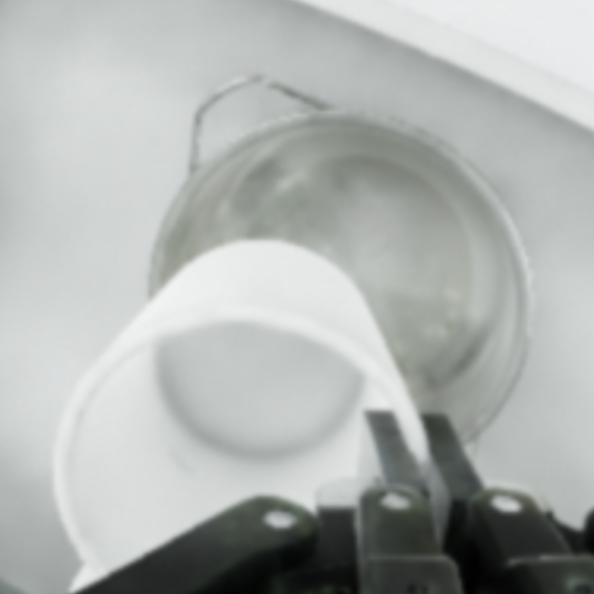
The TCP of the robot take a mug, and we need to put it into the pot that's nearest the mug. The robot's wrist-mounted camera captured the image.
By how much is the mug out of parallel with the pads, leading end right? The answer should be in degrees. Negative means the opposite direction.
3

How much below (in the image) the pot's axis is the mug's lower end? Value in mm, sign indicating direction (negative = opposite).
6.8

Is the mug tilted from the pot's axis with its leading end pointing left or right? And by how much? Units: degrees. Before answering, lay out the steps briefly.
Leading end at (261, 353)
50 mm back along its center line: (250, 423)
If it were straight, that would be at (210, 419)
The difference has a component of 39.3 px right
At about 4.36 px/mm, that's 39.3 / 4.36 = 9.0 mm
Its tail end leans asin(9.0 / 50) = 10° that way, so its leading end points left
So: 10° left

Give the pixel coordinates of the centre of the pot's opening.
(334, 309)

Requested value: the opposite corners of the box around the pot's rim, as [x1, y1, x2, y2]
[160, 124, 519, 477]

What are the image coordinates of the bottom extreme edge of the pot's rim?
(324, 477)

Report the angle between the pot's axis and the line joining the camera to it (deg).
16

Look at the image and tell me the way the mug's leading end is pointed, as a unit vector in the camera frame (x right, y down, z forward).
[0.12, -0.32, 0.94]

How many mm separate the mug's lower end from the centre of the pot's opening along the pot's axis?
Hard to tell at this size: roughly 14 to 40 mm. A closer look would help.

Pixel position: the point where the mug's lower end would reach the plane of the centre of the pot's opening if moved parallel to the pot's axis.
(281, 326)
